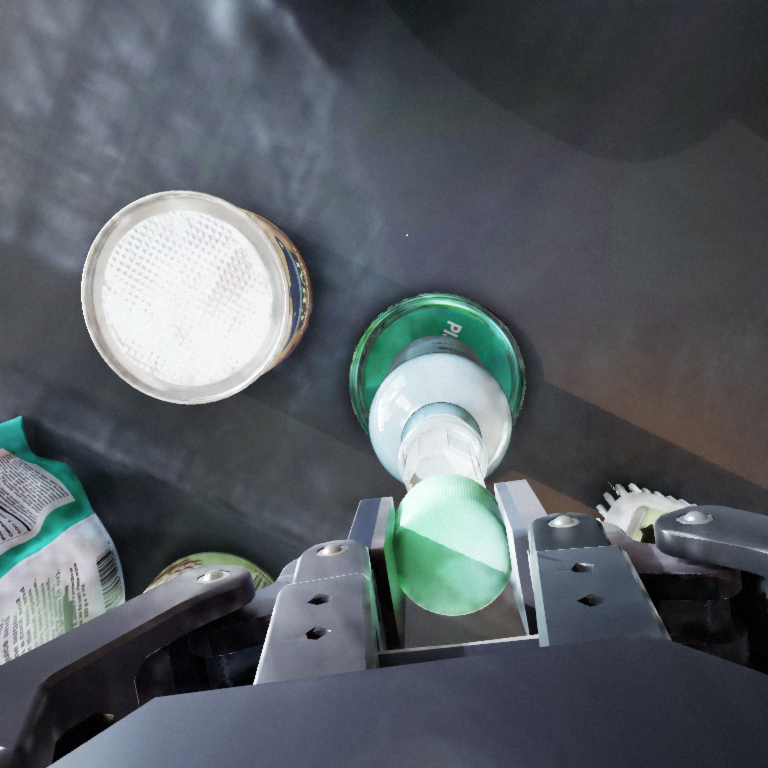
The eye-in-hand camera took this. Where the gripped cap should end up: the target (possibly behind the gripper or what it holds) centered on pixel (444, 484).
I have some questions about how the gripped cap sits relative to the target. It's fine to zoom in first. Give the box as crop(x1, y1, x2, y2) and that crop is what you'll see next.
crop(330, 420, 540, 630)
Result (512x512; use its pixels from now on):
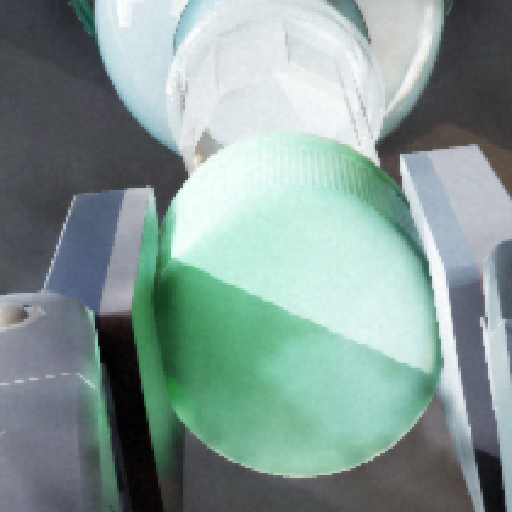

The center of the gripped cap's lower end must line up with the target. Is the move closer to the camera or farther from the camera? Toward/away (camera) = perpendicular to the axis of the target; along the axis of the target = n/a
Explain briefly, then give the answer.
Leading end at (289, 257), target at (279, 156)
Gap along the axis ≈ 12.5 mm
Pushed straight on, it lands at (285, 212)
Its miss has a component of 56.4 px farther from the camera
Scale that way ≈ 9.26 px/mm
Offset = 56.4 / 9.26 = 6.1 mm
So: closer

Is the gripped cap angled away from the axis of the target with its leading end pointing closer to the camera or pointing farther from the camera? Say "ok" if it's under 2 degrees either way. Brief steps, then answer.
Leading end at (289, 257)
20 mm back along its center line: (296, 326)
If it were straight, that would be at (297, 345)
The difference has a component of 19.4 px closer to the camera
At about 11.24 px/mm, that's 19.4 / 11.24 = 1.7 mm
Its rear end leans asin(1.7 / 20) = 5° that way, so its leading end points farther from the camera
So: farther
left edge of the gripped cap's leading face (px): (161, 266)
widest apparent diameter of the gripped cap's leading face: 259 px
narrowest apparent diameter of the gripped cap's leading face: 250 px
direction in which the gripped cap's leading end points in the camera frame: [0.07, -0.08, 0.99]
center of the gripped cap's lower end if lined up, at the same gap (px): (282, 197)
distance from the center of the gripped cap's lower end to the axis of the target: 6.1 mm
